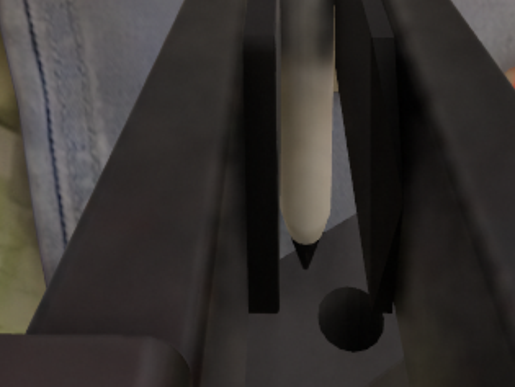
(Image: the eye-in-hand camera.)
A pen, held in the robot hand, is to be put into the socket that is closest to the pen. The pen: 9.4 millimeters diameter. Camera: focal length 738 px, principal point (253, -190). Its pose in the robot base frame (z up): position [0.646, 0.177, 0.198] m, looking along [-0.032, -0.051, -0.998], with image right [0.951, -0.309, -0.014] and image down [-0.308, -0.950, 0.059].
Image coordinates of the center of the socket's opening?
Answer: (350, 318)

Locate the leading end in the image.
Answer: (305, 269)

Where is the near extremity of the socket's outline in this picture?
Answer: (351, 352)

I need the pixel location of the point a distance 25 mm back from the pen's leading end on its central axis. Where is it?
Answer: (305, 179)

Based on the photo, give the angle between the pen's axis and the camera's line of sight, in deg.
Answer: 35

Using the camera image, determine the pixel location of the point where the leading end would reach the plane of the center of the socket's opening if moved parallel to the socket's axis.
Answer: (305, 283)

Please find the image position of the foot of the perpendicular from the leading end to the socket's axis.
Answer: (351, 303)

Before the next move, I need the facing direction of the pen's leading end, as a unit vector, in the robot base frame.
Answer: [-0.27, -0.90, -0.34]

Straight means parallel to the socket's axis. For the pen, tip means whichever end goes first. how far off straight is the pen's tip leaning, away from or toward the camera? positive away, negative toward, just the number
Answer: +3°

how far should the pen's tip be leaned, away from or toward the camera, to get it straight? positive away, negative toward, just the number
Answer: -3°

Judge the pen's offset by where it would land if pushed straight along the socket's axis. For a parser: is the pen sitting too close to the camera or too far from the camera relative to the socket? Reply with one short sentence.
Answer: It is too far from the camera.

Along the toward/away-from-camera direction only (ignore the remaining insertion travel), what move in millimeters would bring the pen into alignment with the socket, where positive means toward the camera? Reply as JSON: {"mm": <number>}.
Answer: {"mm": 6}

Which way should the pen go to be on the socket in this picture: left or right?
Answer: right

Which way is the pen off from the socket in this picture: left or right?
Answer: left

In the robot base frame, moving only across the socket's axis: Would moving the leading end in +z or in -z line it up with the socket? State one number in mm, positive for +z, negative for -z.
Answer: 7
